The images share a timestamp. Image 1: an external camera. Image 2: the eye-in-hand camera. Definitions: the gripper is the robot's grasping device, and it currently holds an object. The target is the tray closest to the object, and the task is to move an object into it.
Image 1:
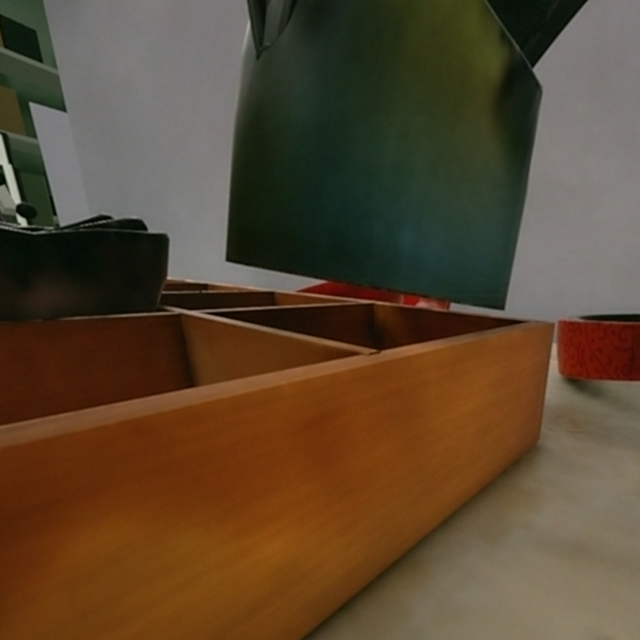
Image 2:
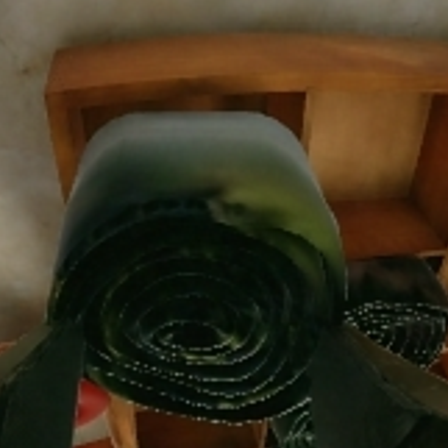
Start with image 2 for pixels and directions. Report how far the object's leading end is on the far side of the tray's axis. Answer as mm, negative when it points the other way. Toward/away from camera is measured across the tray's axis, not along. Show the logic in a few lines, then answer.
Image 2: leading end at [194, 211], tray at [192, 197]
Image 1: leading end at [374, 290], tray at [373, 317]
Let g be the gap along the axis, d the offset away from image 2's camera, and s the offset to the right in image 2
s ≈ -0.8 mm
In image 2 it looks 5.3 mm out along the axis: 0.57 g + 0.82 d = 5.3
In image 1 it looks 9.0 mm out along the axis: 0.99 g + 0.07 d - 0.1 s = 9.0
Solving: g = 9.0 mm, d = 0.2 mm
Answer: 0.2
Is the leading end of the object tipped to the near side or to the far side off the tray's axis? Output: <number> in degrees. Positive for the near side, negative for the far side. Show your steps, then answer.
Leading end at [194, 211]
50 mm back along its center line: [192, 310]
If it were straight, that would be at [219, 313]
The difference has a component of 8.0 px to the near side
At about 2.35 px/mm, that's 8.0 / 2.35 = 3.4 mm
Its tail end leans asin(3.4 / 50) = 4° that way, so its leading end points to the far side
Answer: -4
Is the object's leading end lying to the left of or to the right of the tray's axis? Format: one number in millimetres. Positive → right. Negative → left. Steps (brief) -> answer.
Leading end at [194, 211], tray at [192, 197]
Gap along the axis ≈ 9.0 mm
Pushed straight in, it lands at [190, 198]
Its miss has a component of 2.2 px left
Scale that way ≈ 2.69 px/mm
Offset = 2.2 / 2.69 = 0.8 mm
Answer: -0.8
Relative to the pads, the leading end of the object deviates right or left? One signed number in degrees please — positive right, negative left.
1
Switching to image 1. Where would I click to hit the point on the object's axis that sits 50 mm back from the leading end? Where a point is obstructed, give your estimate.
[395, 127]
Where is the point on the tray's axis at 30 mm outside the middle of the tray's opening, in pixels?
[372, 223]
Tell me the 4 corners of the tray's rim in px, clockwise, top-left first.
[192, 312], [373, 303], [531, 321], [373, 352]
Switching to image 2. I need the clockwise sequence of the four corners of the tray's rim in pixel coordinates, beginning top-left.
[66, 109], [307, 90], [286, 266], [99, 288]
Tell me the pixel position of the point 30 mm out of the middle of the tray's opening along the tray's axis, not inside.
[205, 248]
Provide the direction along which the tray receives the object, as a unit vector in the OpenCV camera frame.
[-0.15, -0.70, 0.70]
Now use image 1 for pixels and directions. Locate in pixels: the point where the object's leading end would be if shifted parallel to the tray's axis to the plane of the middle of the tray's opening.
[374, 317]
